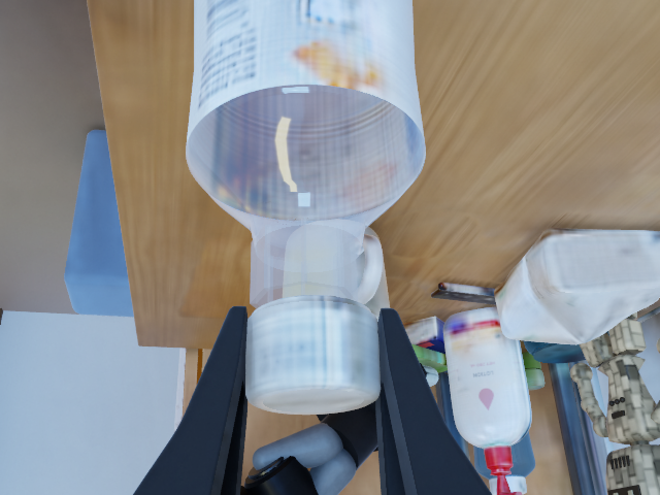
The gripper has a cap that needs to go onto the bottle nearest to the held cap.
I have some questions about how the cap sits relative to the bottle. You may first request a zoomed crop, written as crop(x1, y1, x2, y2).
crop(250, 180, 490, 420)
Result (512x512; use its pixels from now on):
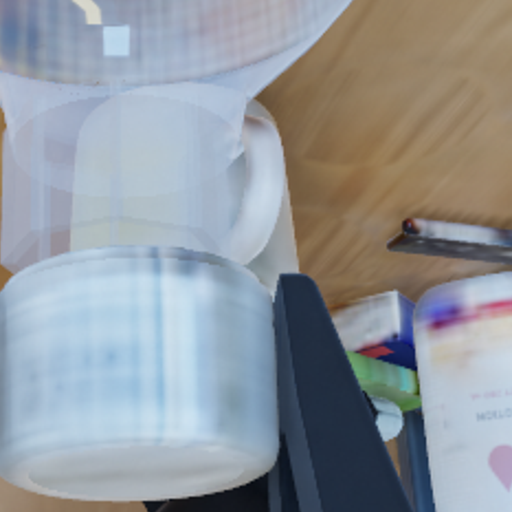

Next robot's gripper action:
Shift the cap 1.6 mm left and 1.8 mm towards the camera. Then guide it straight on.

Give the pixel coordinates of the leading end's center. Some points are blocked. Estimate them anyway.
(132, 289)

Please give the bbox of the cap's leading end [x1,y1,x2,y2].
[2, 240, 259, 331]

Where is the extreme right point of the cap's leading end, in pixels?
(260, 286)

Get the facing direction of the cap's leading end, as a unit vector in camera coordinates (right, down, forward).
[-0.03, -0.90, 0.44]

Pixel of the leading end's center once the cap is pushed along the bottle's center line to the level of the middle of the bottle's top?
(131, 268)

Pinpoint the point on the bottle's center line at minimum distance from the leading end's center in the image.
(116, 283)
